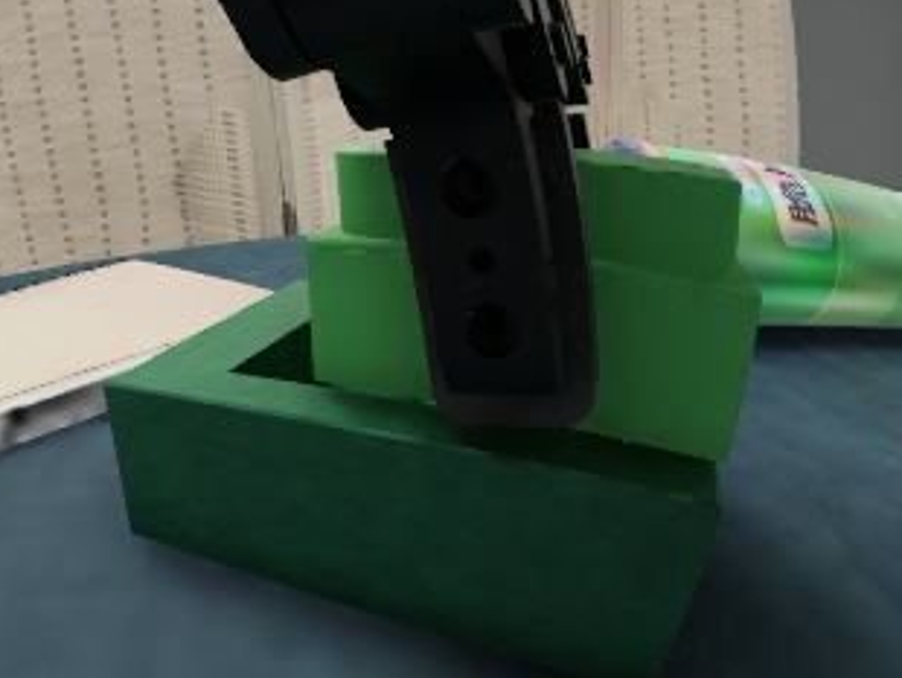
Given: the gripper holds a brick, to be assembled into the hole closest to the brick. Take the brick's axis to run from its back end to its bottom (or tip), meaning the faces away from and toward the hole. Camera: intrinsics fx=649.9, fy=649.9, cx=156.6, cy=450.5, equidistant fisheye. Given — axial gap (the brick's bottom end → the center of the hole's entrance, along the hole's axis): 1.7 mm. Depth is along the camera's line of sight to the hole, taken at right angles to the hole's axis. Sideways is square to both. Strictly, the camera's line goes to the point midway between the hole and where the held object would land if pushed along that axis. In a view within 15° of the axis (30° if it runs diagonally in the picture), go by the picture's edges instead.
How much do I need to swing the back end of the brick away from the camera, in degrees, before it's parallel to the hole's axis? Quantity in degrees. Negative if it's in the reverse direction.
+1
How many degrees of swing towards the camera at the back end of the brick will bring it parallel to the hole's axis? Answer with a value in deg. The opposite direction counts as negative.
-1
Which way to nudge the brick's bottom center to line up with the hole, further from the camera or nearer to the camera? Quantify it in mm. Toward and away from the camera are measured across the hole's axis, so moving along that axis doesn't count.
further, 6.5 mm
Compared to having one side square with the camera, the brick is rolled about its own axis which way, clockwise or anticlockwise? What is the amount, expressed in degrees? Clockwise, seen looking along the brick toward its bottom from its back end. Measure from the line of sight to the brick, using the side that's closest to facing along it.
clockwise, 7 degrees
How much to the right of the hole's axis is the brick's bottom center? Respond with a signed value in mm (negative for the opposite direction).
+14.9
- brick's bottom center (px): (530, 375)
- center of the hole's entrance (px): (443, 362)
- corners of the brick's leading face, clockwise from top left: (311, 380), (384, 319), (711, 374), (727, 464)
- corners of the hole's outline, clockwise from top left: (226, 372), (315, 315), (634, 359), (631, 444)
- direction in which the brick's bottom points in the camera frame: [0.15, 0.87, 0.47]
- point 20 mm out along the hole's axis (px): (444, 247)
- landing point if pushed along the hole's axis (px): (529, 384)
